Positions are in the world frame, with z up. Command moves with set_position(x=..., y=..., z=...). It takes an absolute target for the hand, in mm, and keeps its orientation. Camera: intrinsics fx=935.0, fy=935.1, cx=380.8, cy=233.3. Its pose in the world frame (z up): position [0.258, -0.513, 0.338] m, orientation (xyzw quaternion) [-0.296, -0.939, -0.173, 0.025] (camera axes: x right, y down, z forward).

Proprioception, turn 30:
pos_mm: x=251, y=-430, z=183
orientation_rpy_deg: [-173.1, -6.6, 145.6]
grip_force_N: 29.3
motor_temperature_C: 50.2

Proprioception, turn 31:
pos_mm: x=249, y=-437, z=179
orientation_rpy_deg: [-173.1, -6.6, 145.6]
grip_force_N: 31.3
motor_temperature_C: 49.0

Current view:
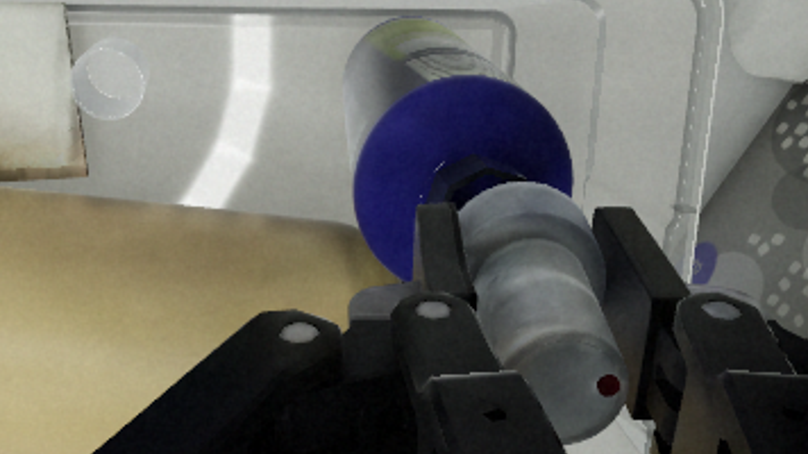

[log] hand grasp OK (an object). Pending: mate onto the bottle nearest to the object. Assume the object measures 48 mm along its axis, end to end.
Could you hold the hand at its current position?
set_position(x=249, y=-437, z=179)

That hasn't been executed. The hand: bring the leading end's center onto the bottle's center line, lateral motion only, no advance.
set_position(x=249, y=-437, z=179)
